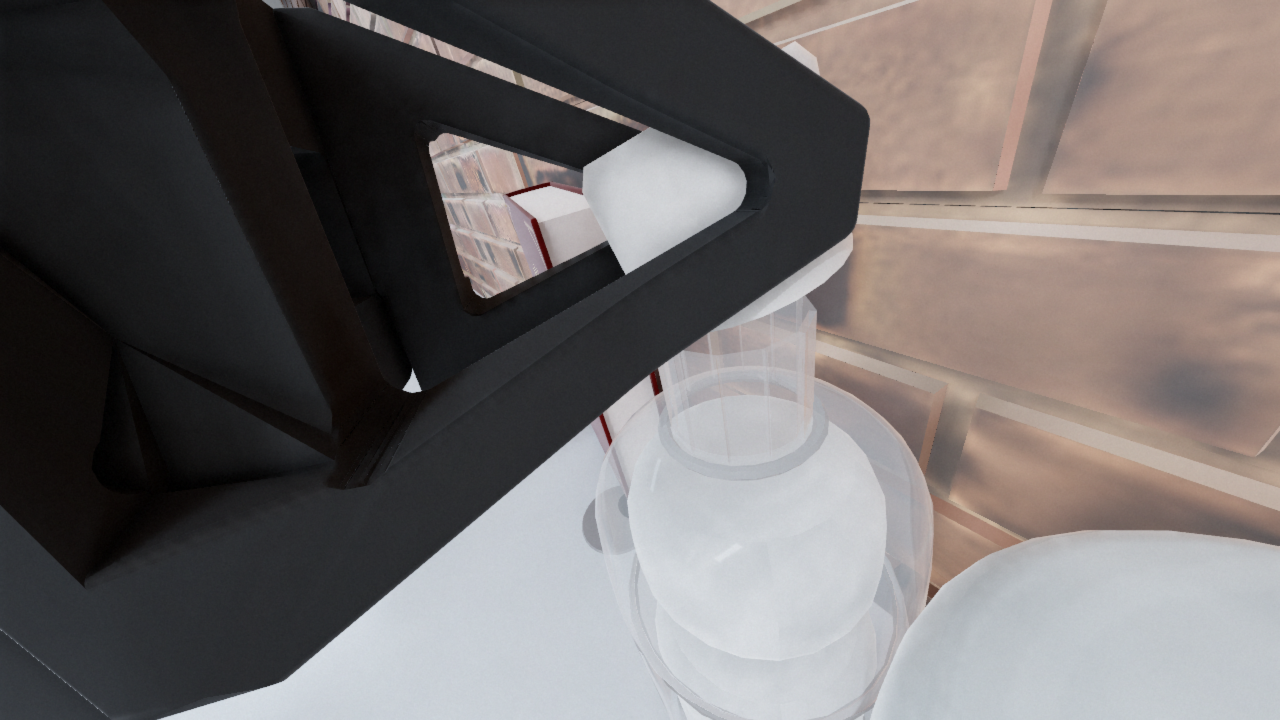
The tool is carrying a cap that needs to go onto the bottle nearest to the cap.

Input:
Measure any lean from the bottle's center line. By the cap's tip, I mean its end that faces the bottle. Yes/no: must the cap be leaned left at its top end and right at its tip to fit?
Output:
no
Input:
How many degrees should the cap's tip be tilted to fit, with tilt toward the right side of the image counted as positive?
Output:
-15°
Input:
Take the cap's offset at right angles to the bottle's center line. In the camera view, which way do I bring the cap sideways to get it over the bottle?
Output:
To the left
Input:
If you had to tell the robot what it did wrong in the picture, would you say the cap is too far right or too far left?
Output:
I'd say it's too far right.
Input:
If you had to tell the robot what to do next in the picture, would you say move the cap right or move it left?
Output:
I'd say move it left.
